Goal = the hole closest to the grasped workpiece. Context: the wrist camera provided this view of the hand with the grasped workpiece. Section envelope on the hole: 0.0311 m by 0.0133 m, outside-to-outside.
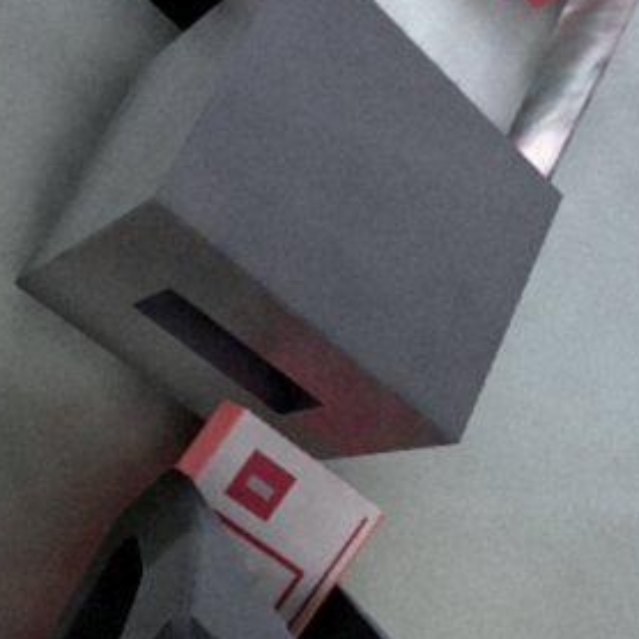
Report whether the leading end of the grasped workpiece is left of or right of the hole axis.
Right

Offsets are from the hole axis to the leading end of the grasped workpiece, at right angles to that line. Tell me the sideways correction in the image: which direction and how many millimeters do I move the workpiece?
Left, 17.8 mm

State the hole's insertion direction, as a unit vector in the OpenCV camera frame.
[0.41, -0.86, 0.30]

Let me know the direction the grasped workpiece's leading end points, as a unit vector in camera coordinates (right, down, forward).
[0.58, -0.81, 0.00]

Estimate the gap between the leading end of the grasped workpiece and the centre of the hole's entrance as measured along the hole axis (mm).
5.2 mm

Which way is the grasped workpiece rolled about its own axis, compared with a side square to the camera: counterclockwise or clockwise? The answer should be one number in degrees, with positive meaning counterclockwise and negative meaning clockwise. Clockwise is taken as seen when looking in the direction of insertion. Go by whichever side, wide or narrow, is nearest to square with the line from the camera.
-19.6

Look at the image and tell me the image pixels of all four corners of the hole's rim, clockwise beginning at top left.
[130, 304], [170, 286], [326, 405], [279, 415]

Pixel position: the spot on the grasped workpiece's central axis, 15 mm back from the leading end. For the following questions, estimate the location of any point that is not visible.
[251, 530]

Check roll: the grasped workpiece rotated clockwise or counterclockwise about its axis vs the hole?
Counterclockwise

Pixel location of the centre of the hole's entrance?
[229, 355]

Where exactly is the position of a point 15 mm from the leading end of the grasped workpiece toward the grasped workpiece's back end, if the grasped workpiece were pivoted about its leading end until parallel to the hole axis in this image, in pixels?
[267, 536]

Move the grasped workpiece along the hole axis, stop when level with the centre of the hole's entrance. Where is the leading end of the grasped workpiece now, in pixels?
[318, 428]

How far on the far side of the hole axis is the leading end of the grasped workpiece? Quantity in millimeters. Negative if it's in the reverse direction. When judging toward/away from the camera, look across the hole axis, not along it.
10.6

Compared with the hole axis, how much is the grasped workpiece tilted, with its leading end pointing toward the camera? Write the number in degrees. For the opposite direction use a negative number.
18.0

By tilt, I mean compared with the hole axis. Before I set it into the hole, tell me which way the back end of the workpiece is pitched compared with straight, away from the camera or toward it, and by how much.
Away from the camera by 18.0°

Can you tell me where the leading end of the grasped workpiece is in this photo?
[305, 455]

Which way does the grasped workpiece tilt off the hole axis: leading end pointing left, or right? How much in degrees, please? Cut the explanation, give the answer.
Right, 9.5°
